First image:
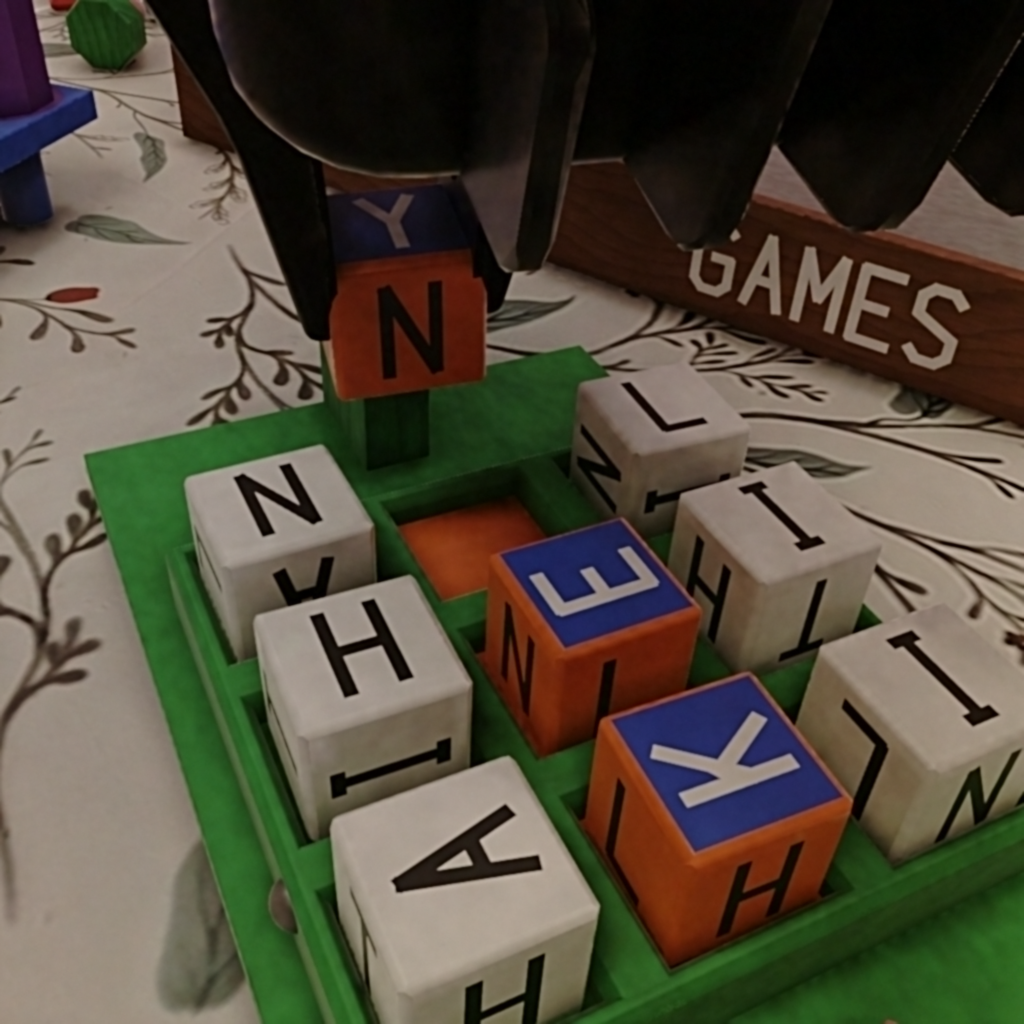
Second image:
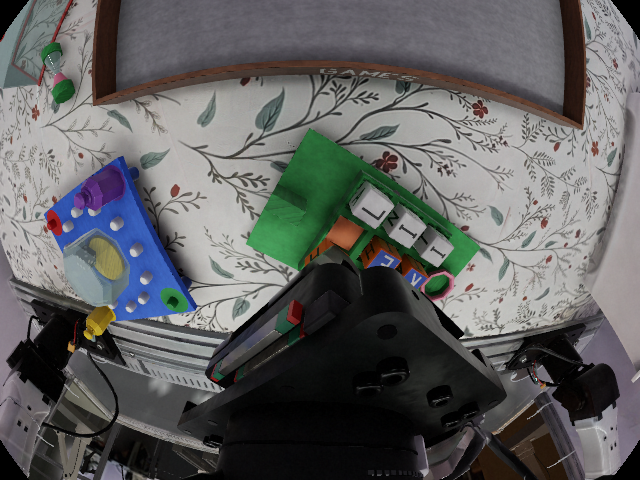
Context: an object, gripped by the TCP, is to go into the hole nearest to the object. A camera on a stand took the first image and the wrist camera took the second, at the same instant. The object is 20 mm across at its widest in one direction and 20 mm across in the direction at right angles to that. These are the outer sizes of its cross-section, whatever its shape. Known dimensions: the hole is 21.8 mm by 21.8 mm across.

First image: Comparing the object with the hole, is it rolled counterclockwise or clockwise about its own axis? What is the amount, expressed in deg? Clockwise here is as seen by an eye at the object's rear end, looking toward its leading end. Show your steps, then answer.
Across its leading end, its midline runs from (327, 363) to (469, 344)
Matched to the hole, that would run from (330, 370) to (465, 337)
So it's rolled about 10° clockwise
Answer: clockwise, 10°
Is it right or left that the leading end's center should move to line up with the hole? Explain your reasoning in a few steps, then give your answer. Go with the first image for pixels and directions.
Leading end at (399, 353), hole at (482, 527)
Gap along the axis ≈ 25.8 mm
Pushed straight in, it lands at (402, 498)
Its miss has a component of 80.4 px left
Scale that way ≈ 6.62 px/mm
Offset = 80.4 / 6.62 = 12.1 mm
Answer: right
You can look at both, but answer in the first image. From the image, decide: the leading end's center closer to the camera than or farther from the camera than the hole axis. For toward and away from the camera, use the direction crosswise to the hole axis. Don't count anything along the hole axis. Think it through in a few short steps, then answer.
The first image: leading end at (399, 353), hole at (482, 527)
The second image: leading end at (326, 257), hole at (345, 236)
Let g be the gap along the axis, d the offset away from the first image's camera, and s the offset to the right in the first image
s ≈ -12.1 mm
In the first image it looks 23.7 mm out along the axis: 0.76 g + 0.65 d + 0.03 s = 23.7
In the second image it looks 10.2 mm out along the axis: 0.46 g - 0.83 d - 0.33 s = 10.2
Solving: g = 25.8 mm, d = 6.8 mm
Answer: farther
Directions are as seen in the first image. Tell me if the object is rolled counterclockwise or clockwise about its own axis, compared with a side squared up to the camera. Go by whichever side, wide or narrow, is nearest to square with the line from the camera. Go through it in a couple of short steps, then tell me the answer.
Across its leading end, its midline runs from (327, 363) to (469, 344)
Square to the camera, that would run from (326, 356) to (471, 350)
So it's rolled about 10° counterclockwise
Answer: counterclockwise
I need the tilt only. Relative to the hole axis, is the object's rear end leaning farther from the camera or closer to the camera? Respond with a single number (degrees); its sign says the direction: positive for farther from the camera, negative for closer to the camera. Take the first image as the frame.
-3
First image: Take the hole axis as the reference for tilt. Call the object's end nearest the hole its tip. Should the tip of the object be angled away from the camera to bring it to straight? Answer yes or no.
no
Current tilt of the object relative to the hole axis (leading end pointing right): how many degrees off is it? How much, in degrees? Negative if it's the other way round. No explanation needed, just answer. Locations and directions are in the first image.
1
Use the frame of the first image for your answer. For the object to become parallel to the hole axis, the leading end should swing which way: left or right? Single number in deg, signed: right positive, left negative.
-1
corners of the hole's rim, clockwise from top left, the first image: (380, 501), (518, 465), (589, 555), (441, 600)
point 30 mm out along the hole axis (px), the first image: (489, 355)
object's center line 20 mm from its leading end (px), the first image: (392, 221)
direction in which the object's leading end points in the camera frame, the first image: [-0.03, 0.74, 0.67]
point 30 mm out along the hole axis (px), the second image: (350, 258)
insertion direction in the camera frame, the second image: [-0.01, -0.46, 0.89]
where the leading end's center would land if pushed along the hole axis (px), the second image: (325, 238)
